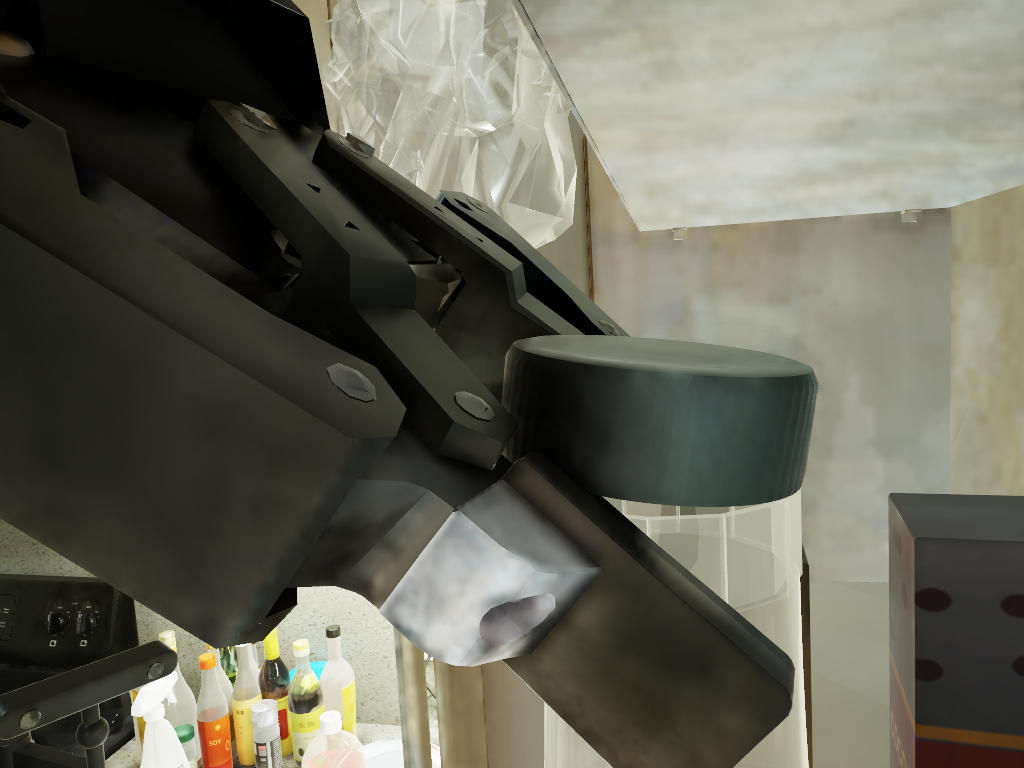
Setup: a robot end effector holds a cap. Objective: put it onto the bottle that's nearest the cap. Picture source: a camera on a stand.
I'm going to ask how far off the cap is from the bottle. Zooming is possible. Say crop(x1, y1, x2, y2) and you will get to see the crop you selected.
crop(330, 160, 850, 680)
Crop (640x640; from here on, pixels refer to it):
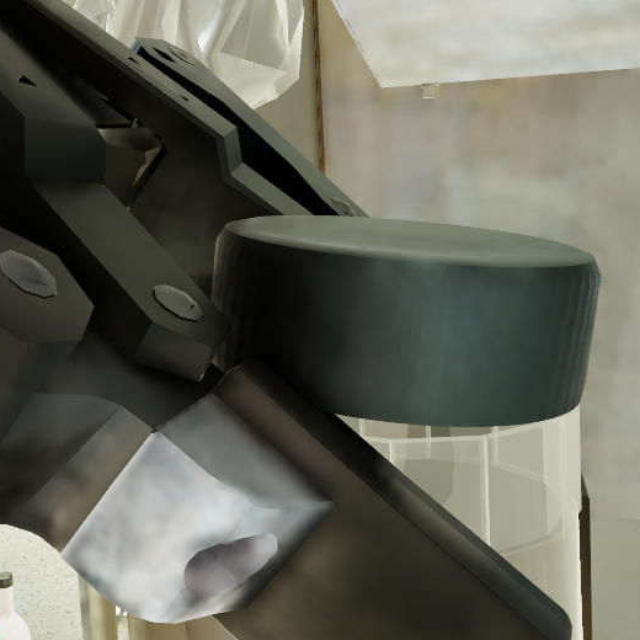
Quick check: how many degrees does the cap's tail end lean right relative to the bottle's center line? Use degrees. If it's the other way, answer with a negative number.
8
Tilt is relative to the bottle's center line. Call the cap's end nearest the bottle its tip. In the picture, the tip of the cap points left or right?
left
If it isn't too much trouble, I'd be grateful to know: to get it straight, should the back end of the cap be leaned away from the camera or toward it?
Away
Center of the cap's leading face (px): (388, 369)
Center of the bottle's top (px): (410, 397)
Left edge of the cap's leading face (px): (210, 349)
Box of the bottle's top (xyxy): [258, 365, 576, 442]
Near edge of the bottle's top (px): (414, 442)
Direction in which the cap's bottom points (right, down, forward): [-0.07, 0.98, 0.17]
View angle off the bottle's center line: 76°
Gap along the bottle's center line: 0.0034 m
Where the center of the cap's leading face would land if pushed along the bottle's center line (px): (389, 398)
